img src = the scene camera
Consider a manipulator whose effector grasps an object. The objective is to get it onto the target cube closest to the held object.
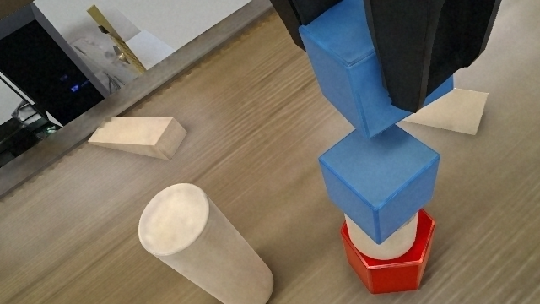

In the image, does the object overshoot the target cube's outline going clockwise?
Yes.
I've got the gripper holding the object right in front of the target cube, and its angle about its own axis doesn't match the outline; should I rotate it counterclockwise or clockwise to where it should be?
Rotate it 11° counterclockwise.
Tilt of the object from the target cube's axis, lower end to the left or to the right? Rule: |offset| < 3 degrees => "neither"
right
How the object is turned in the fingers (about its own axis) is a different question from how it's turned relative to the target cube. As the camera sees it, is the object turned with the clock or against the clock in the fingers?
with
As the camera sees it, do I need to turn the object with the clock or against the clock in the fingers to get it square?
against
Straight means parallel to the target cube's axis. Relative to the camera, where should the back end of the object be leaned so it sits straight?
Toward the camera
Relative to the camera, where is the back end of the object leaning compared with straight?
Away from the camera
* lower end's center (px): (382, 92)
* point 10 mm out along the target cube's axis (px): (375, 137)
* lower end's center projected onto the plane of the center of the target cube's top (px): (383, 117)
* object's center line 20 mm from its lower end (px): (372, 42)
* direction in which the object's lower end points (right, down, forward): [0.37, 0.61, 0.70]
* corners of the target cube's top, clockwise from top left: (315, 157), (377, 110), (443, 154), (375, 211)
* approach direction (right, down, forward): [0.26, 0.59, 0.77]
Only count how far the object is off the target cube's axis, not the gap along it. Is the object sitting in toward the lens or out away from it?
out
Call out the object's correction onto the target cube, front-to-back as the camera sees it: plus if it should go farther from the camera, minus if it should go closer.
-16.8 mm
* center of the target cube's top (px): (376, 156)
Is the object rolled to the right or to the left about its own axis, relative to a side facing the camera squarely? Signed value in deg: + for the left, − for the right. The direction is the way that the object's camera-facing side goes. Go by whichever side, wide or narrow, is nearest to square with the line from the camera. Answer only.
-27
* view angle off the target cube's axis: 35 degrees
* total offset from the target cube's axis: 17.0 mm
